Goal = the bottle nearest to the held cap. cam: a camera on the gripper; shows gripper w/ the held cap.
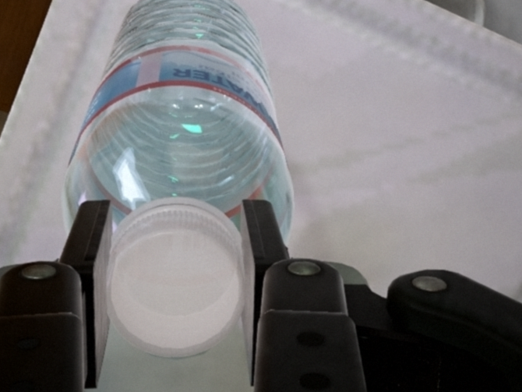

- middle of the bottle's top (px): [175, 314]
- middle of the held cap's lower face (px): [176, 262]
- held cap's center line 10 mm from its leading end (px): [175, 284]
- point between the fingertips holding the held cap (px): [176, 245]
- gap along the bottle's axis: 5.1 mm
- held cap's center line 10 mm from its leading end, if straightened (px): [175, 290]
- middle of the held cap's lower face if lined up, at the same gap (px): [175, 328]
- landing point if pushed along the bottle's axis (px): [177, 249]
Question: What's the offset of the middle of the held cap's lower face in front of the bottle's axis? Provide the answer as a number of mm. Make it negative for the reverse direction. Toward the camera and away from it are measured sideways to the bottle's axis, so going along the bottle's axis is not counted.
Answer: 16.1
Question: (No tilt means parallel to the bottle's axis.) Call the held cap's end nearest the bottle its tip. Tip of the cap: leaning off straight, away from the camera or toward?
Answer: Away
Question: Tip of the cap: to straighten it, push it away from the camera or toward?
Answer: Toward
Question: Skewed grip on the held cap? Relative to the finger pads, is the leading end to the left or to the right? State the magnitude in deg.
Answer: 0.5° right
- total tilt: 7.5°
